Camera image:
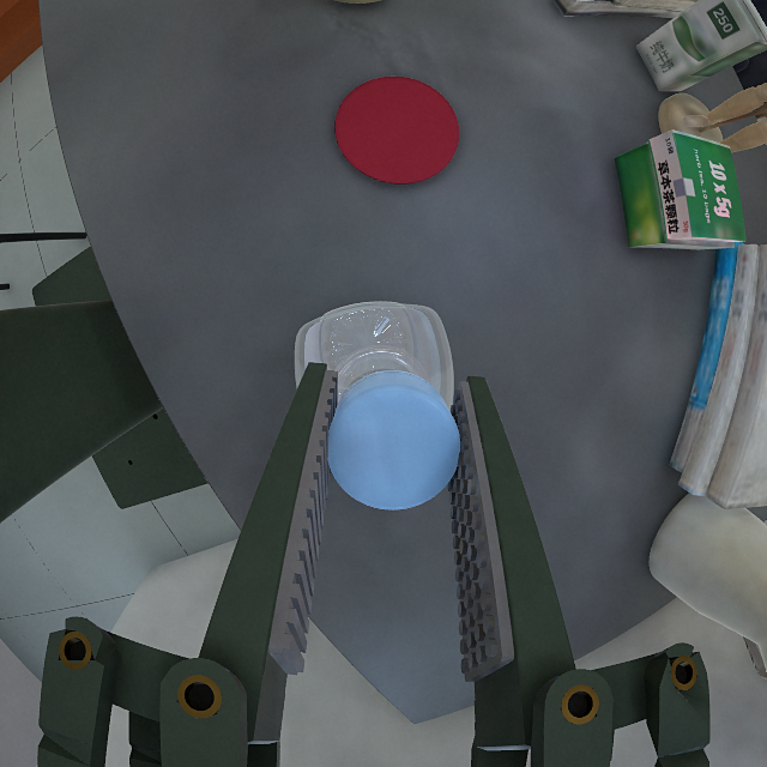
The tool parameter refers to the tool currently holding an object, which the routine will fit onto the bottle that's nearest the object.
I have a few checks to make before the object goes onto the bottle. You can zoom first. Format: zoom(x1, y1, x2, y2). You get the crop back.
zoom(240, 290, 480, 530)
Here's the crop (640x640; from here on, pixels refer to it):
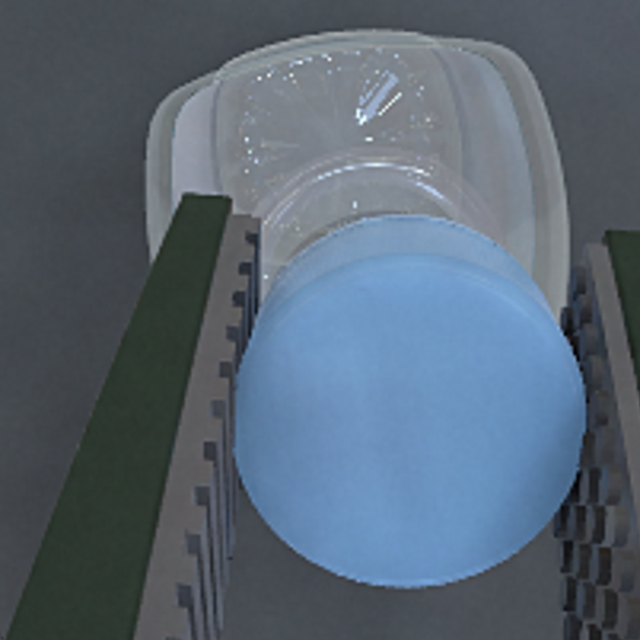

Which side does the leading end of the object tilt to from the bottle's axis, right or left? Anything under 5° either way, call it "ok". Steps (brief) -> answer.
Leading end at [403, 366]
10 mm back along its center line: [406, 400]
If it were straight, that would be at [413, 401]
The difference has a component of 6.1 px left
At about 10.82 px/mm, that's 6.1 / 10.82 = 0.6 mm
Its tail end leans asin(0.6 / 10) = 3° that way, so its leading end points right
So: ok

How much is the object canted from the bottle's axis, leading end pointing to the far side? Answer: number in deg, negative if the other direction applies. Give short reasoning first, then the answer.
Leading end at [403, 366]
10 mm back along its center line: [406, 400]
If it were straight, that would be at [413, 401]
The difference has a component of 3.0 px to the near side
At about 10.08 px/mm, that's 3.0 / 10.08 = 0.3 mm
Its tail end leans asin(0.3 / 10) = 2° that way, so its leading end points to the far side
So: +2

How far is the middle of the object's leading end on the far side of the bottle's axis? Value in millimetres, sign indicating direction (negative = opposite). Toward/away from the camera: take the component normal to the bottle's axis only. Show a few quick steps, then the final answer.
Leading end at [403, 366], bottle at [373, 288]
Gap along the axis ≈ 19.5 mm
Pushed straight on, it lands at [389, 313]
Its miss has a component of 28.5 px to the far side
Scale that way ≈ 8.12 px/mm
Offset = 28.5 / 8.12 = 3.5 mm
So: +3.5
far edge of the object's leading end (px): [439, 502]
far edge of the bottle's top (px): [407, 416]
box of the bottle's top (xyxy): [231, 146, 512, 421]
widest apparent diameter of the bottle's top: 283 px
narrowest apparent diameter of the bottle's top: 268 px
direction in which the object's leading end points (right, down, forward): [-0.01, -0.20, 0.98]
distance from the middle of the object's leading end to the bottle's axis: 3.7 mm
